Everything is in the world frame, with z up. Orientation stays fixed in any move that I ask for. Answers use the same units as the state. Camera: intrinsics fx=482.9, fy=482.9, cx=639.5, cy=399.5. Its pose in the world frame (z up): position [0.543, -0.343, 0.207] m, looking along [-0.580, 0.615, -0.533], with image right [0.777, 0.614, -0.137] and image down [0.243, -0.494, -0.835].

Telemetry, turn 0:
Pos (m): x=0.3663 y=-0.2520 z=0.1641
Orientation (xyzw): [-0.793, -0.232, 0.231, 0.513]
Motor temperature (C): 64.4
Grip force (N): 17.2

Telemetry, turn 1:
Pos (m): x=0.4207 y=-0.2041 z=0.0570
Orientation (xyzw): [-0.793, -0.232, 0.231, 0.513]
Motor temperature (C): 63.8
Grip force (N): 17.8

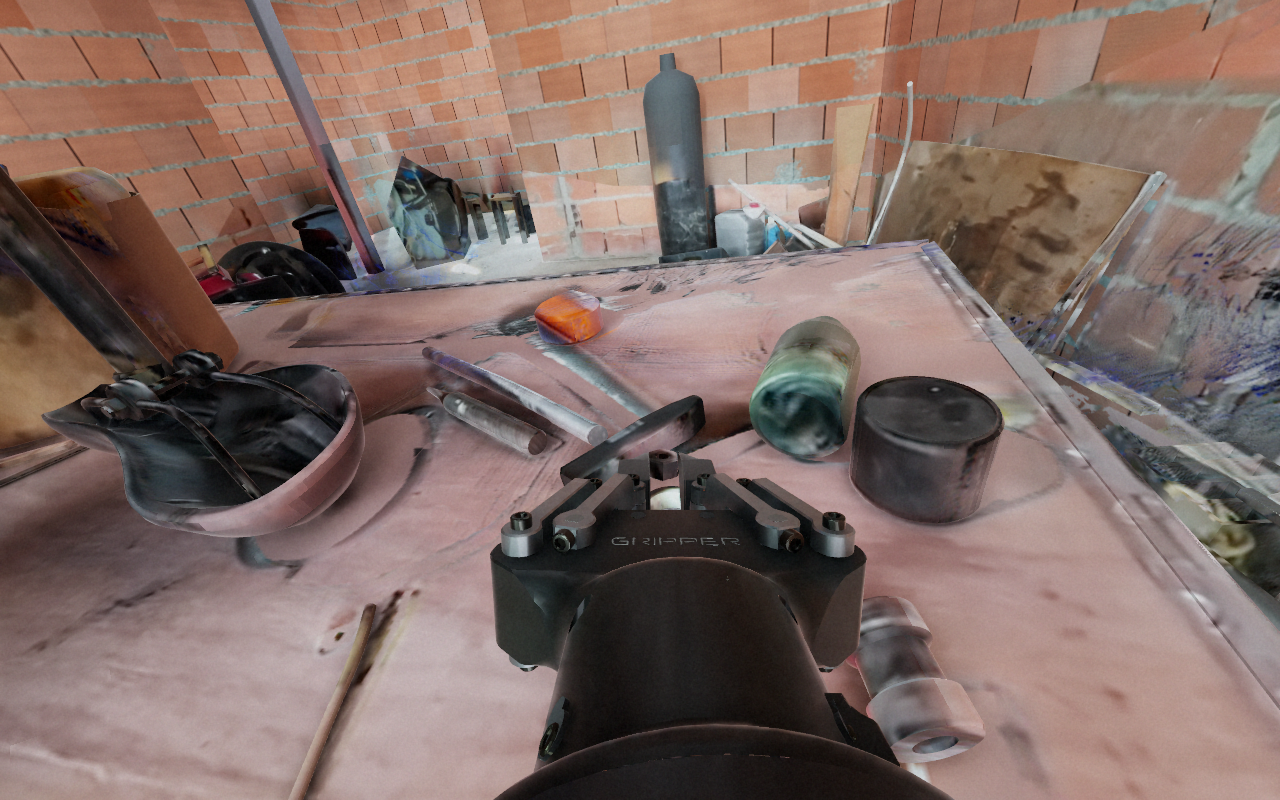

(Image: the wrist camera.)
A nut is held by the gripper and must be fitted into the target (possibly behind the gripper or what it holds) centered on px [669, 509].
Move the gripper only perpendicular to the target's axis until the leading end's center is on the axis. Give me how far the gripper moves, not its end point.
x=-0.0025 y=0.0039 z=0.0000
